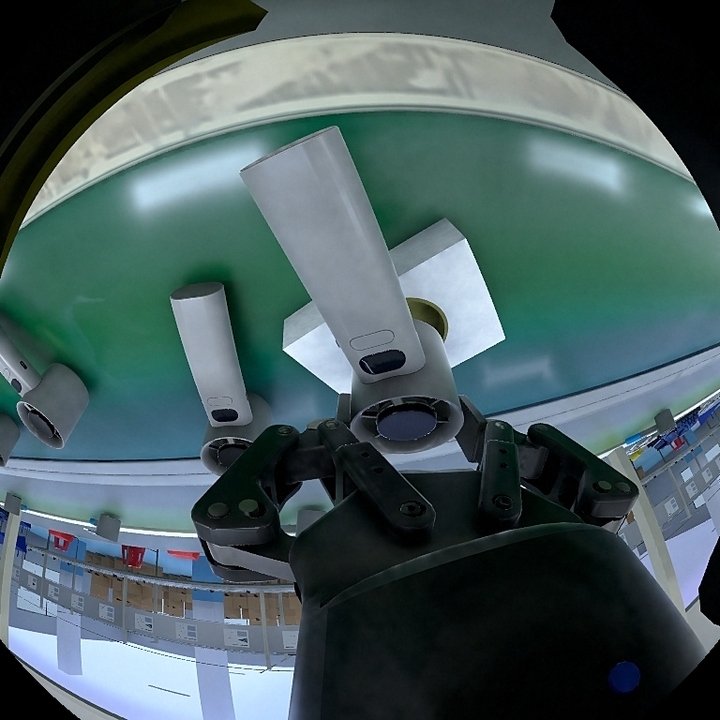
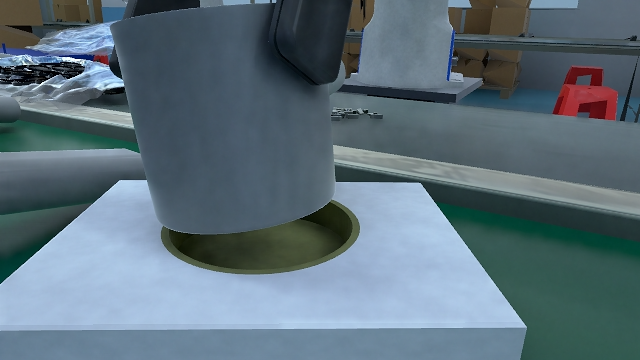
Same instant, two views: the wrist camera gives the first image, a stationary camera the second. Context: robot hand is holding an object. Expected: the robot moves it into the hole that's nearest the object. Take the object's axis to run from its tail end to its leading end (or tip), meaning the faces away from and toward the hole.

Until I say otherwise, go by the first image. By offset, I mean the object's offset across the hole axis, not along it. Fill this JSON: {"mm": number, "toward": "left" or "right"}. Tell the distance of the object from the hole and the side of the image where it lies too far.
{"mm": 4, "toward": "left"}
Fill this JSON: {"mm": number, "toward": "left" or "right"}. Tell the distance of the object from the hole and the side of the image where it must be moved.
{"mm": 4, "toward": "right"}
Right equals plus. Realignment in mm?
4 mm
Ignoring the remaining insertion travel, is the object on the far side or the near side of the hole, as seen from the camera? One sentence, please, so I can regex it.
It is on the far side.
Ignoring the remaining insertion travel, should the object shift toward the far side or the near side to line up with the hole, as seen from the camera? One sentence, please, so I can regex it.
It should shift toward the near side.
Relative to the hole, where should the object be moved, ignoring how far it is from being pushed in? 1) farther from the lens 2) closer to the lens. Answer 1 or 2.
2
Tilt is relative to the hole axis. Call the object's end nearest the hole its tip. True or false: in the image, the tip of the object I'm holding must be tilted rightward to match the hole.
False
